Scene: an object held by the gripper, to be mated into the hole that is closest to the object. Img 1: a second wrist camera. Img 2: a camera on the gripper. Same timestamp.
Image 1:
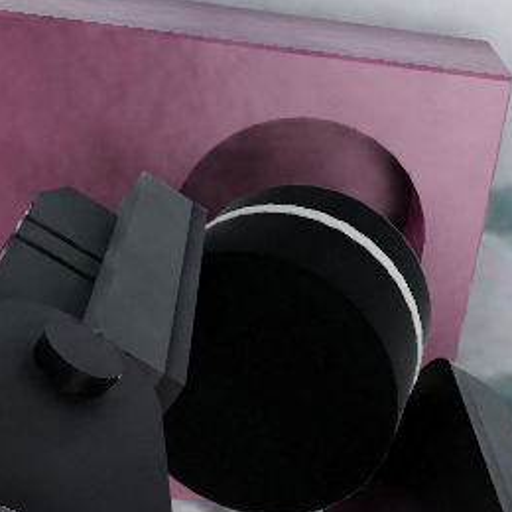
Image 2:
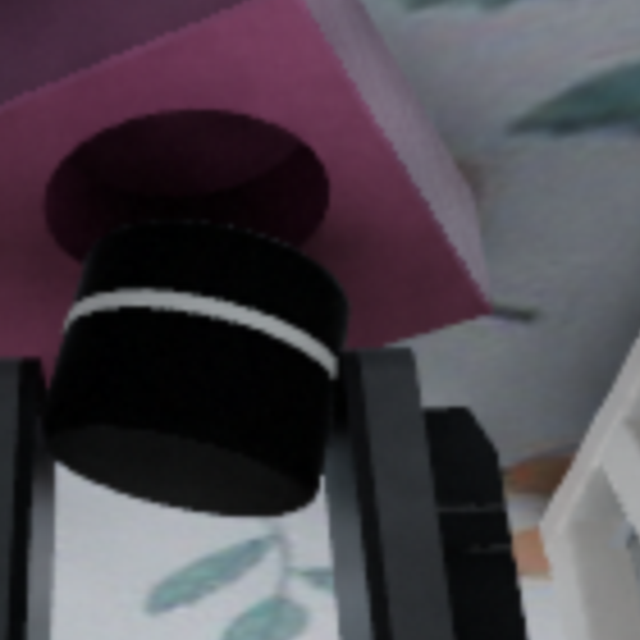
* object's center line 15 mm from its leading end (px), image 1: [269, 362]
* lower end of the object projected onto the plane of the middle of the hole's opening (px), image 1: [309, 264]
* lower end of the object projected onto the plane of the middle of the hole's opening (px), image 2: [215, 217]
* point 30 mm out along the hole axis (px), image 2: [203, 469]
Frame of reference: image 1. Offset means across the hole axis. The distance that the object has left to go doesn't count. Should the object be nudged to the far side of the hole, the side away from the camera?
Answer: No
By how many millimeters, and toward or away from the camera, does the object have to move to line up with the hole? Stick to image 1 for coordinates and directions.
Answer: 3.4 mm toward the camera.
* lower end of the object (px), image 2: [220, 277]
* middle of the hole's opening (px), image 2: [186, 206]
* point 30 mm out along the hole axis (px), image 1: [309, 376]
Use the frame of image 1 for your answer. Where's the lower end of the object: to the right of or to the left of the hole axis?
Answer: right
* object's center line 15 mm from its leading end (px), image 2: [188, 416]
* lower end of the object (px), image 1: [312, 294]
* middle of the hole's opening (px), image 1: [298, 238]
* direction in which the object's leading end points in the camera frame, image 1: [0.23, -0.32, 0.92]
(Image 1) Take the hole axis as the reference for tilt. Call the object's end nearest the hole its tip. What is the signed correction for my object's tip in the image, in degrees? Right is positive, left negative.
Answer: -19°
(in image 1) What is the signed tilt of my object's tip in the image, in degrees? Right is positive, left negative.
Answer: 19°
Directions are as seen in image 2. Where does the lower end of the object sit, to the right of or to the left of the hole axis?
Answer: right
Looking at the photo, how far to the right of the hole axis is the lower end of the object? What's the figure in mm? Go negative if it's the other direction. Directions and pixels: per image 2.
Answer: 2.9
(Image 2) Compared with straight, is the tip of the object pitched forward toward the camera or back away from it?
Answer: The tip is pitched forward toward the camera.
